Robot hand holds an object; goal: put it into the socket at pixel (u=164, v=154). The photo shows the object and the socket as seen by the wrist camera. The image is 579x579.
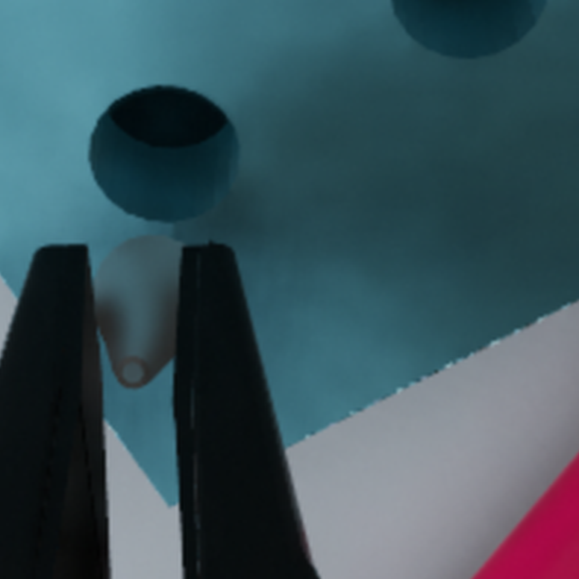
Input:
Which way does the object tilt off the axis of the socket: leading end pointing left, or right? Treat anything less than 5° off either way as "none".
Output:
none

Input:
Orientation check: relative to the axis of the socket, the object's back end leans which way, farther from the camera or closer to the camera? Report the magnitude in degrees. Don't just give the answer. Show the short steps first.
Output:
If it were straight, the object would be seen about 29° from end-on
It's seen about 14° from end-on
Its back end leans 29 - 14 = 15° closer to the camera, so its leading end points farther from the camera
Answer: 15° closer

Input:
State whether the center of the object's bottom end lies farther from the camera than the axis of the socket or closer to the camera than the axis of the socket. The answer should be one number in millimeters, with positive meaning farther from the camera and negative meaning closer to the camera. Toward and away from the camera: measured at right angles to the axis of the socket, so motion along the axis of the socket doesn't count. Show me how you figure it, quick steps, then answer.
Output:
Leading end at (152, 292), socket at (164, 154)
Gap along the axis ≈ 4.2 mm
Pushed straight in, it lands at (155, 262)
Its miss has a component of 108.4 px farther from the camera
Scale that way ≈ 13.56 px/mm
Offset = 108.4 / 13.56 = 8.0 mm
Answer: 8.0
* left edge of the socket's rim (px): (88, 148)
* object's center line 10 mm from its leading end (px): (142, 331)
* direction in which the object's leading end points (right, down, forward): [0.12, -0.16, 0.98]
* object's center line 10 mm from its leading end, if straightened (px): (146, 370)
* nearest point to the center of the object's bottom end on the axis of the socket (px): (162, 183)
